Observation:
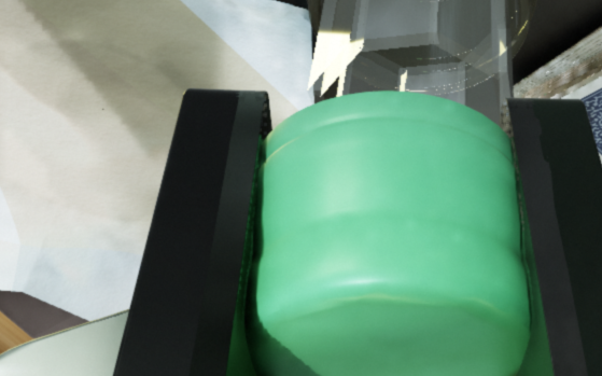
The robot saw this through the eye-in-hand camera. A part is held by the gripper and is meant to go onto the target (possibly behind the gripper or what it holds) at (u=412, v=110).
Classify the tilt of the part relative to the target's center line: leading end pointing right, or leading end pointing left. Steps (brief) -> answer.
Leading end at (388, 175)
10 mm back along its center line: (388, 268)
If it were straight, that would be at (380, 264)
The difference has a component of 8.1 px right
At about 11.37 px/mm, that's 8.1 / 11.37 = 0.7 mm
Its back end leans asin(0.7 / 10) = 4° that way, so its leading end points left
Answer: left
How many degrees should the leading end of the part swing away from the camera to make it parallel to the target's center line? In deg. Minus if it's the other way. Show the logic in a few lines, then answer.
If it were straight, the part would be seen about 51° from end-on
It's seen about 55° from end-on
Its back end leans 55 - 51 = 4° away from the camera, so its leading end points towards the camera
Answer: 4
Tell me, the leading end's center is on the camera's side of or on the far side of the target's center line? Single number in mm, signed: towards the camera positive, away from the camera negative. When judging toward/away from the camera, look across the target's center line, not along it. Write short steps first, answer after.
Leading end at (388, 175), target at (412, 110)
Gap along the axis ≈ 5.4 mm
Pushed straight on, it lands at (391, 133)
Its miss has a component of 24.4 px away from the camera
Scale that way ≈ 6.89 px/mm
Offset = 24.4 / 6.89 = 3.5 mm
Answer: -3.5
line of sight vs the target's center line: 47°
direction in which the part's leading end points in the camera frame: [-0.02, -0.81, 0.59]
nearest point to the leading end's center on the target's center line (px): (410, 153)
